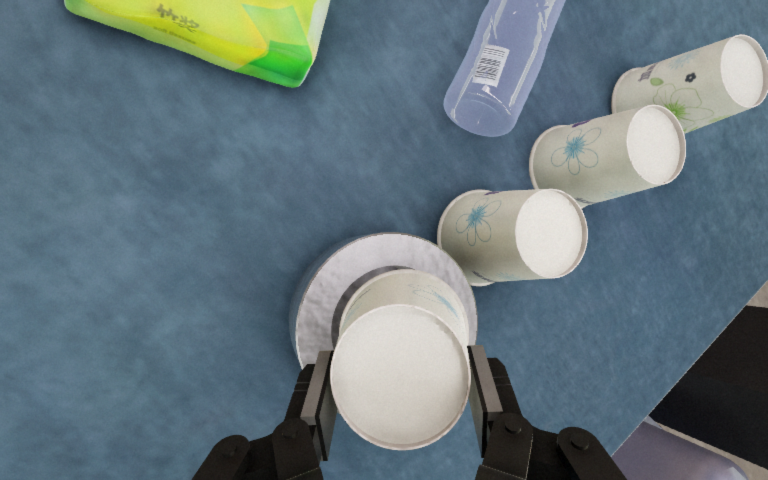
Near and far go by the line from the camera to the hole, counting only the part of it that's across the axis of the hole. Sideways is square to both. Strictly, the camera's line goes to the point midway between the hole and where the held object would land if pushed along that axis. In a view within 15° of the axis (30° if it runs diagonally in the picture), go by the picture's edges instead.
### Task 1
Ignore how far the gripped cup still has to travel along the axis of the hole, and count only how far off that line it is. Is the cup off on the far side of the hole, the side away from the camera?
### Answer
Yes
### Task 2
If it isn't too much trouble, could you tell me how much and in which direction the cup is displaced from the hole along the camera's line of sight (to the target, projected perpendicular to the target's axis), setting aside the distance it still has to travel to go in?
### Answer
1.6 mm away from the camera
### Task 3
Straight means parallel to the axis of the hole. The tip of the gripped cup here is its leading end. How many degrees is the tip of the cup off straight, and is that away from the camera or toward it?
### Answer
19.2°, away from the camera
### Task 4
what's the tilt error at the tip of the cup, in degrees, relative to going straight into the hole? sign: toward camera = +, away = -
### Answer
-19.2°
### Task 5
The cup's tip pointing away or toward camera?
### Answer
away
